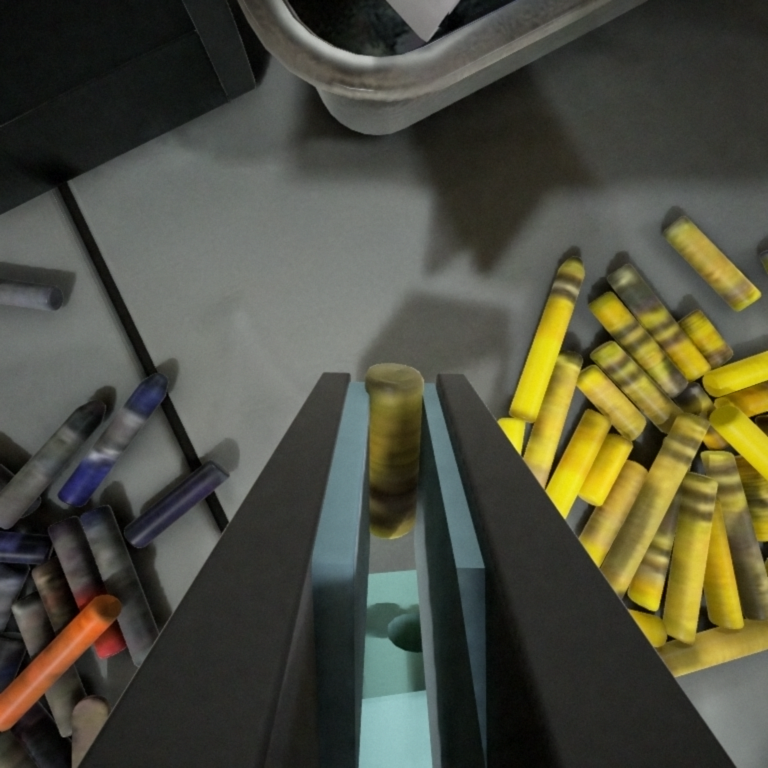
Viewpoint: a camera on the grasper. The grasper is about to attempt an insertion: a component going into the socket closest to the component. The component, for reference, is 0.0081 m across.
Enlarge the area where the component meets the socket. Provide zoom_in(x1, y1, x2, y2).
zoom_in(170, 280, 630, 740)
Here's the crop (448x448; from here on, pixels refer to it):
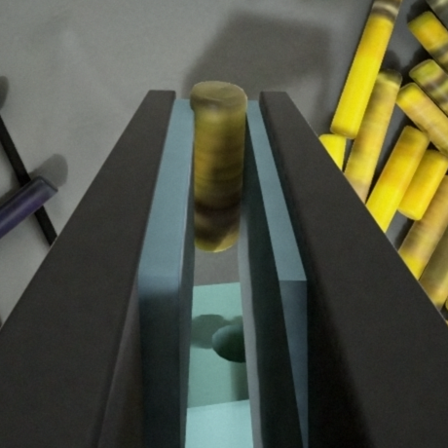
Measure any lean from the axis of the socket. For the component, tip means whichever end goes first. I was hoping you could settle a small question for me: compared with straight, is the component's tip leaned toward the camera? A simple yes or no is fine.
No
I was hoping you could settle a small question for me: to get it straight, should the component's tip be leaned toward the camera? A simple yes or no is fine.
Yes
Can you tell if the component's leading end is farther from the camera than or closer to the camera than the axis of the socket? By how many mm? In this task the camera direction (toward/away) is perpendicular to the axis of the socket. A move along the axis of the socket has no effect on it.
0.6 mm closer
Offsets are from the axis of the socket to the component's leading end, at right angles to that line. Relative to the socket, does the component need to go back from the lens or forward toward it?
Back from the lens, 0.6 mm.
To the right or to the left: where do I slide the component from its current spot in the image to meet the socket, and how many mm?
To the right, 4.7 mm
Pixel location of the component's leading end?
(214, 240)
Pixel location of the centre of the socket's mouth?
(239, 342)
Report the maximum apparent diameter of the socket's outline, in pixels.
56
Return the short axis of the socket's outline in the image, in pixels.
38
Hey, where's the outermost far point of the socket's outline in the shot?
(238, 324)
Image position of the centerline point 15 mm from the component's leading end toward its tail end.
(217, 163)
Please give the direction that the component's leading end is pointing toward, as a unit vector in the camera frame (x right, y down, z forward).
[-0.02, 0.91, 0.42]
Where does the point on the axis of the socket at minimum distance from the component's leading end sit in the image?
(243, 240)
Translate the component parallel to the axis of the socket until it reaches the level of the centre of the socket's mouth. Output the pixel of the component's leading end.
(211, 343)
